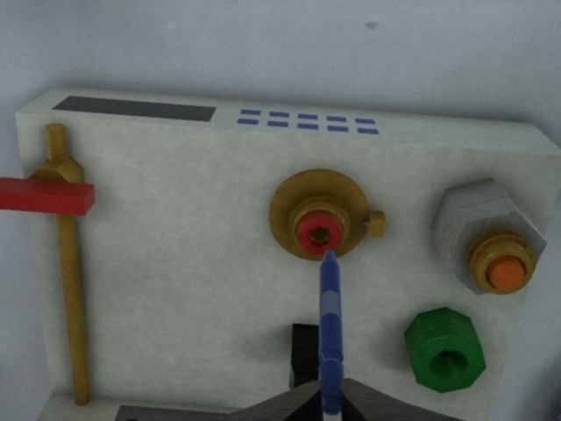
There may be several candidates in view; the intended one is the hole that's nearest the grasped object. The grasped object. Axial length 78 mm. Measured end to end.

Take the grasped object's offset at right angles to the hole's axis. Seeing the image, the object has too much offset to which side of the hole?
The right
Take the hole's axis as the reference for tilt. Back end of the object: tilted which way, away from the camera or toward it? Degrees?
Away from the camera, 5°
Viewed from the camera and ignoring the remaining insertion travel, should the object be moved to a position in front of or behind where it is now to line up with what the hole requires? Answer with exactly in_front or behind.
in_front
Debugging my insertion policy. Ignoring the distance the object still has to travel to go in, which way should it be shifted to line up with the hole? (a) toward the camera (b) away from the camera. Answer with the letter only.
a
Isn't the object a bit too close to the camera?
No
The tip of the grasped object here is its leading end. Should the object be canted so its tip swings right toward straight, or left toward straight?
Left
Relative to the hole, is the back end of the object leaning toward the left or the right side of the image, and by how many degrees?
Toward the left side, 2 degrees
